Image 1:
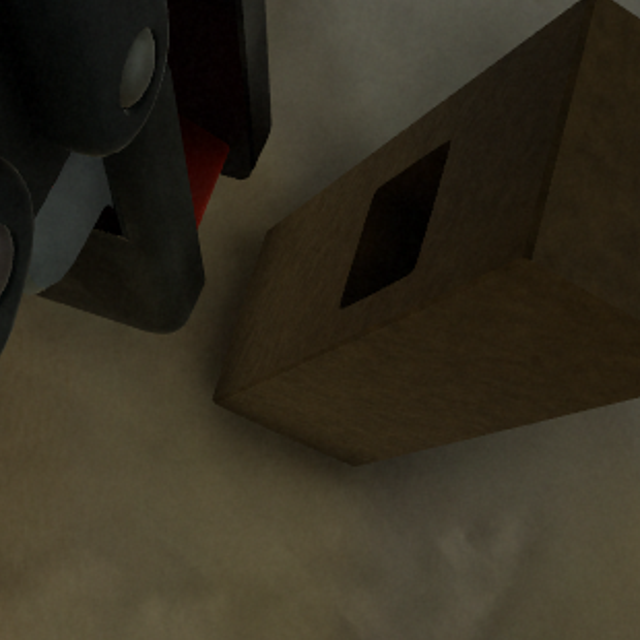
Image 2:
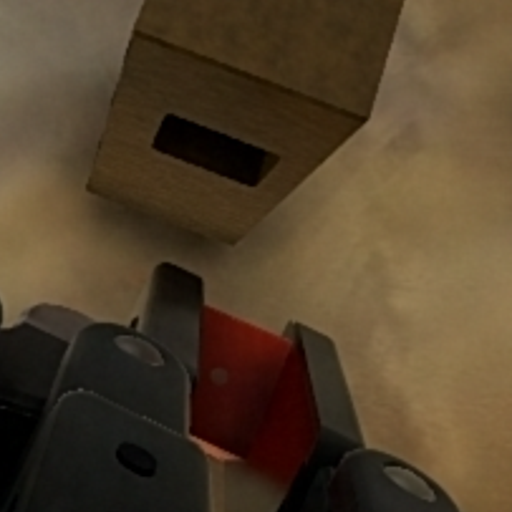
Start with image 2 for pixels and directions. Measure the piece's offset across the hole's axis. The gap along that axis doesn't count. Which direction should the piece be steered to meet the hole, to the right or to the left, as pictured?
It should be steered to the left.
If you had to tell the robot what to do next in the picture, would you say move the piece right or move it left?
I'd say move it left.
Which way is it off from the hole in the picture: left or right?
Right
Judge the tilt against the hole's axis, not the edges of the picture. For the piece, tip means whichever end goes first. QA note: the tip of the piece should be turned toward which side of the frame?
Left
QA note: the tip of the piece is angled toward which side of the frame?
Right
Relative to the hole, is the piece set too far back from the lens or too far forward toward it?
Too far back from the lens, 2.0 mm.
